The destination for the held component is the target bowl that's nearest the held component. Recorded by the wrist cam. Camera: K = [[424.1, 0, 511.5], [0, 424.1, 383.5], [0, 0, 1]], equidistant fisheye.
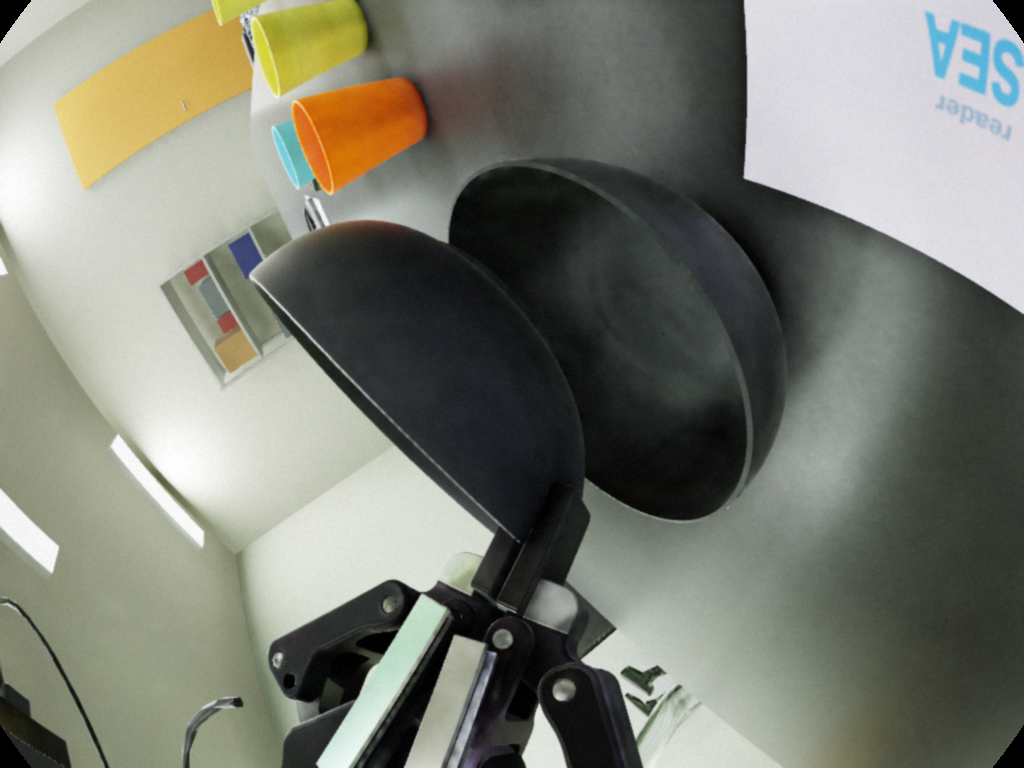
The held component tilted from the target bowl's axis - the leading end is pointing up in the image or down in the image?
up
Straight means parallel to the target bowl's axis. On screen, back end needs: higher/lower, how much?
Higher, 12°
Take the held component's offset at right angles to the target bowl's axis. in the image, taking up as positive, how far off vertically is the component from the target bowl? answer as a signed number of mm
+37.1 mm
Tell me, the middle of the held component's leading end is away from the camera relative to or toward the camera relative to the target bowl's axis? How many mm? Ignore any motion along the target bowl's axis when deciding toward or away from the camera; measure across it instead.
away, 25.0 mm
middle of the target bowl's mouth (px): [569, 365]
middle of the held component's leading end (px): [477, 322]
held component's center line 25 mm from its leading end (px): [439, 359]
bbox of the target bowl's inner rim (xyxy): [456, 168, 747, 519]
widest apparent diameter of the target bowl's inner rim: 405 px
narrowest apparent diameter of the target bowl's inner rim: 210 px
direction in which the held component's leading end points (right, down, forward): [0.64, -0.70, 0.32]
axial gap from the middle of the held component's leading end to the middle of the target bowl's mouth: 14.6 mm
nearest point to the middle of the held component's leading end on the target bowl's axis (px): [543, 384]
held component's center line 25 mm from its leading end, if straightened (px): [431, 350]
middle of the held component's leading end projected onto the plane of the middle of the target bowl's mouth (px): [503, 307]
